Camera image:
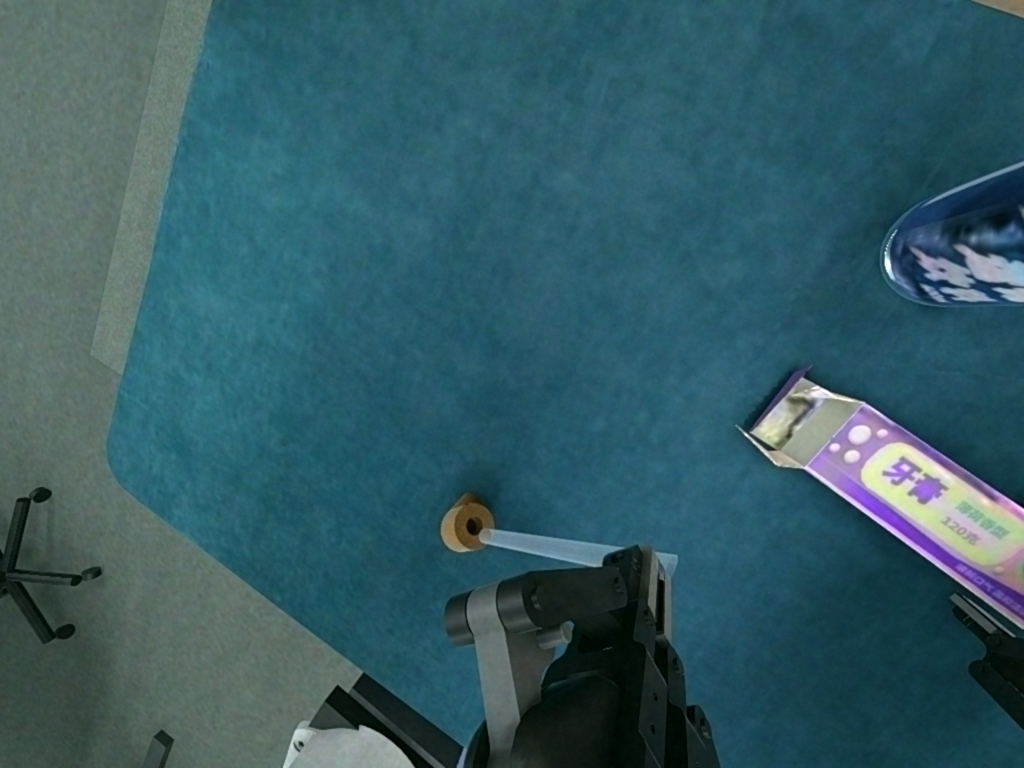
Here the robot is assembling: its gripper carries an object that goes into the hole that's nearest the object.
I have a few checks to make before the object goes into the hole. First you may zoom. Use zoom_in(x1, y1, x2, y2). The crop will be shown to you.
zoom_in(410, 490, 510, 590)
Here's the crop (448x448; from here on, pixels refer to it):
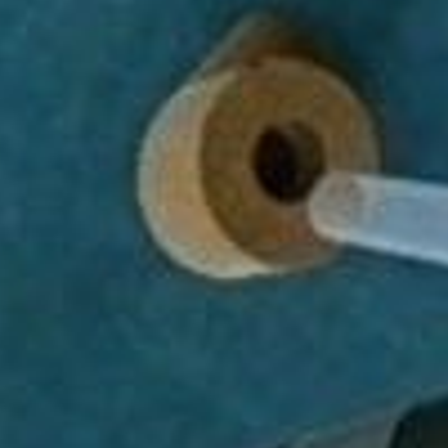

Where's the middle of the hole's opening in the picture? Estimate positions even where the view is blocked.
(289, 160)

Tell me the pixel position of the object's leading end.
(337, 205)

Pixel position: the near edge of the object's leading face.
(308, 211)

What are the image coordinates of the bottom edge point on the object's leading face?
(341, 238)

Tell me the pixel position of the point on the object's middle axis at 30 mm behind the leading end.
(416, 219)

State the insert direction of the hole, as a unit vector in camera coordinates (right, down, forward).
[-0.50, 0.36, 0.79]

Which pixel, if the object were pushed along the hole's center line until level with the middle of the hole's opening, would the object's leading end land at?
(311, 209)

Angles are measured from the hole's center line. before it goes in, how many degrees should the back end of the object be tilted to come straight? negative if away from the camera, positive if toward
-3°

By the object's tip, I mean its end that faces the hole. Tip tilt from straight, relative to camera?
3° away from the camera.

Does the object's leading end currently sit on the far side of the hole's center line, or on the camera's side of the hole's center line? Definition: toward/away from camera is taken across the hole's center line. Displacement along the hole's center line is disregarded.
far side

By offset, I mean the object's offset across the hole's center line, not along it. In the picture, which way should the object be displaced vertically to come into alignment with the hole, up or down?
Up

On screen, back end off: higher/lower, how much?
Lower, 8°

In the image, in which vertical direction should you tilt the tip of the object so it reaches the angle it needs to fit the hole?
Down
